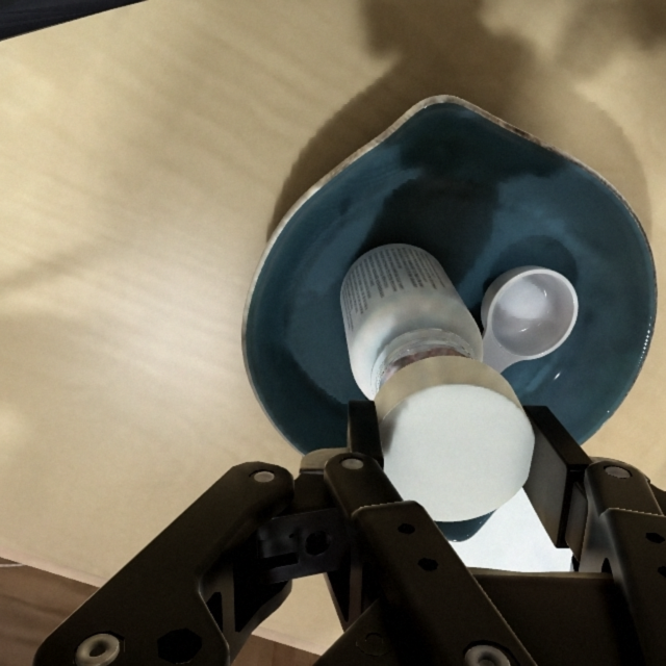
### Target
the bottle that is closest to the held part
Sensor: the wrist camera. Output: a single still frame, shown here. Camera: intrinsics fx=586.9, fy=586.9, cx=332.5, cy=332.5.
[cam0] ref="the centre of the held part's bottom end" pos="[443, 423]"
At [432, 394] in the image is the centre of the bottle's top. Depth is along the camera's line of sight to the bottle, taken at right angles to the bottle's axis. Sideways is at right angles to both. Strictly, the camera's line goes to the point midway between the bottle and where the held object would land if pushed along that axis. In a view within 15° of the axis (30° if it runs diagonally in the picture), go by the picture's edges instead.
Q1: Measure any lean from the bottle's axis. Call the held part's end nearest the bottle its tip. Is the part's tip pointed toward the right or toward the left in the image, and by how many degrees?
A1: Toward the right, 2°
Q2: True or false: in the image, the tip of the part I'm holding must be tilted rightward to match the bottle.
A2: False
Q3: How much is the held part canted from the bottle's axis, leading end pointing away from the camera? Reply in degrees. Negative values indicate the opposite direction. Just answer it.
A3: 6
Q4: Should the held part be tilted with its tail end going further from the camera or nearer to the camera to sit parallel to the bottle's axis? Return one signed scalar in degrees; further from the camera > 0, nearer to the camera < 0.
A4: 6
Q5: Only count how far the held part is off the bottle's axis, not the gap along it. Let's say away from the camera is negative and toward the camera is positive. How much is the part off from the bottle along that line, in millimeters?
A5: +9.2 mm
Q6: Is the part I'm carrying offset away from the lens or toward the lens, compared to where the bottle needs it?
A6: It's offset toward the lens.
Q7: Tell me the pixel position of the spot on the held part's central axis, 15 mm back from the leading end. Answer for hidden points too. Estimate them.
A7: [451, 453]
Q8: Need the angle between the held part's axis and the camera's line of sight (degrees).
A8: 32°
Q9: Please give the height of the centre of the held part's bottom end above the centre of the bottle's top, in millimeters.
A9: 28.0 mm
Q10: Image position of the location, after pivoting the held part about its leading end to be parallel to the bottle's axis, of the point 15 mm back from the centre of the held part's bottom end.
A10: [455, 457]
